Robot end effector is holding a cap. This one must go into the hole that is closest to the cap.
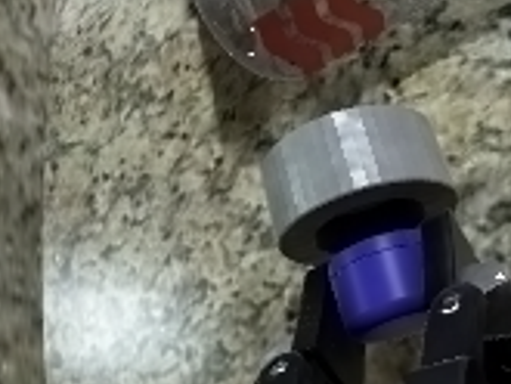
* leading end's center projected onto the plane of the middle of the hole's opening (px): (371, 222)
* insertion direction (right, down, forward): [-0.29, -0.79, 0.54]
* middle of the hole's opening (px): (370, 227)
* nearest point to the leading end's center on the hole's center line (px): (380, 258)
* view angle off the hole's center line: 68°
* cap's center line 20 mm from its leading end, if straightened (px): (404, 324)
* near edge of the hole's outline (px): (363, 204)
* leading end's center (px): (381, 254)

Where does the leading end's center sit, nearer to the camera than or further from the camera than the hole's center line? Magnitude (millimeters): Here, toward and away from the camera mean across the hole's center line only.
Unclear from this view: probably between 9.0 mm nearer and 1.0 mm further. I'd look again from closer, or from another side.
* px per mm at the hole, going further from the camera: 1.4
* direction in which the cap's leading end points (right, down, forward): [-0.29, -0.79, 0.53]
